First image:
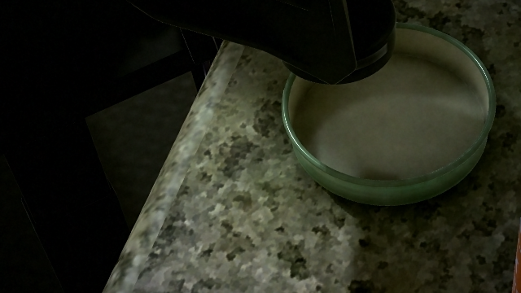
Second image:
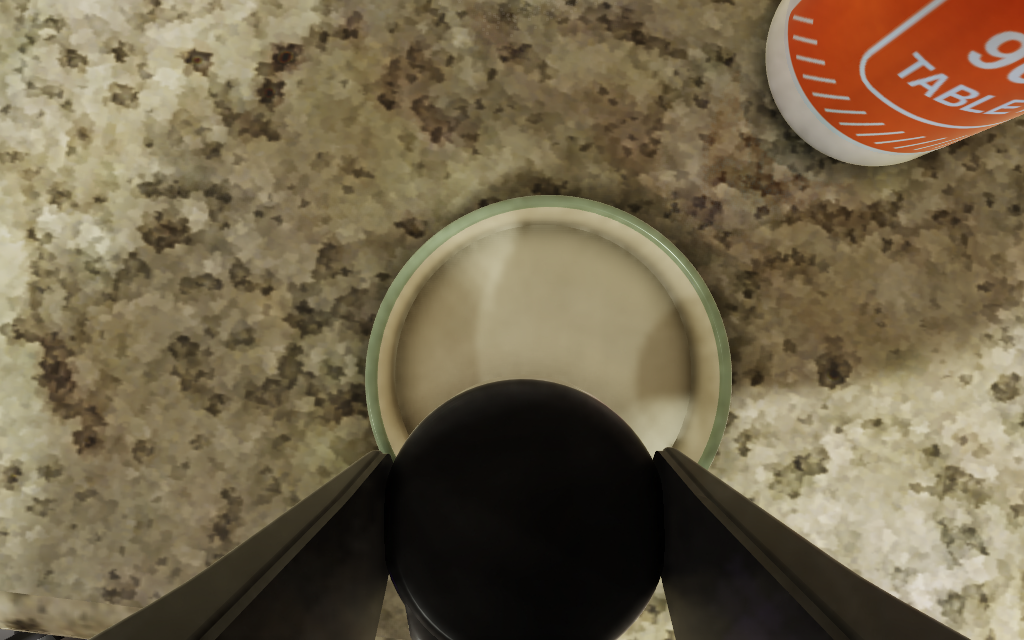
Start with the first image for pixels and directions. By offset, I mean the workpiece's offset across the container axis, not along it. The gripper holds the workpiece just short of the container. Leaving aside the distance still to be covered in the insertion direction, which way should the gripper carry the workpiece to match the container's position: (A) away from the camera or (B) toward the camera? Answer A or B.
B
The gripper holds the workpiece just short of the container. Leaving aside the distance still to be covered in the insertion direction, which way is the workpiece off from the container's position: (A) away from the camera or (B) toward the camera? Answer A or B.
A
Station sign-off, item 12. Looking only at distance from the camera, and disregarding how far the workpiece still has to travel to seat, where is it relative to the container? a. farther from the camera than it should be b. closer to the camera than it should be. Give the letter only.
a
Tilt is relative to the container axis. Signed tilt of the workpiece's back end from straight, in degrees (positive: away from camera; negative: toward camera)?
+4°
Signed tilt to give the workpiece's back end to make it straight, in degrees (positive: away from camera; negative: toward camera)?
-4°
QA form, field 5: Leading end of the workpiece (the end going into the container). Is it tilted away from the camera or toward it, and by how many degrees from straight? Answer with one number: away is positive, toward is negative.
-4°
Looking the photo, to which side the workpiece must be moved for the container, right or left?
Right
